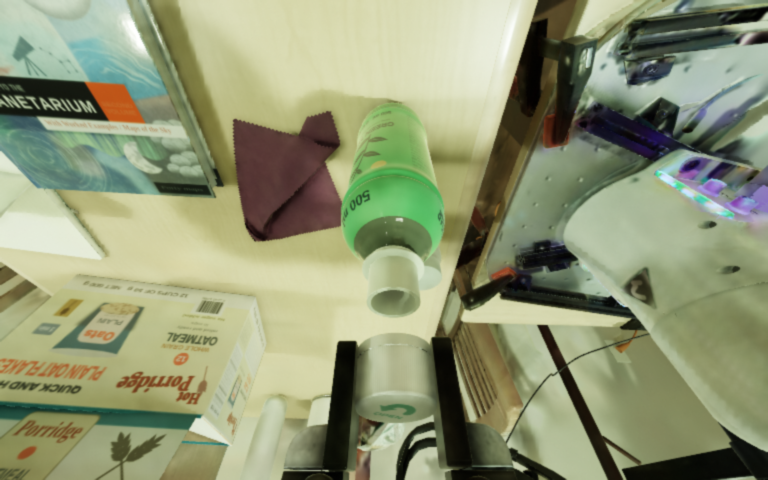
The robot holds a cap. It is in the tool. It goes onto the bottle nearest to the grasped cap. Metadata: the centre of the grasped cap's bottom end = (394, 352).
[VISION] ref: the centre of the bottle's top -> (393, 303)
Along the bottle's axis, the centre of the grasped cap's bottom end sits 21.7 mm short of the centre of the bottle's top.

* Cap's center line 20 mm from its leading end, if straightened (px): (395, 409)
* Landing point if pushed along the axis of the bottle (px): (394, 306)

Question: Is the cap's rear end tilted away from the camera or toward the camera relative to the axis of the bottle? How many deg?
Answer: Toward, 3°

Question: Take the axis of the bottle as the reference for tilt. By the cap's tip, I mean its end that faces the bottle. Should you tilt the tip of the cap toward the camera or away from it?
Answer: toward
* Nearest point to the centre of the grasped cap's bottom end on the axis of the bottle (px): (393, 350)
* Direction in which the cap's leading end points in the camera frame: [0.00, -0.63, 0.77]
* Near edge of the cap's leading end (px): (394, 332)
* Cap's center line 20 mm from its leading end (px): (396, 408)

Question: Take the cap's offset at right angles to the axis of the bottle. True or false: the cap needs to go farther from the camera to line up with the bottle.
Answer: False

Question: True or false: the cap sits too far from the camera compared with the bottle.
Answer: True
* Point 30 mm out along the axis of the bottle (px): (394, 371)
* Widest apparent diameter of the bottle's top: 54 px
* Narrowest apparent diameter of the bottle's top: 31 px
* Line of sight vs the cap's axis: 63°
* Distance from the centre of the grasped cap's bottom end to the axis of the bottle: 2 mm
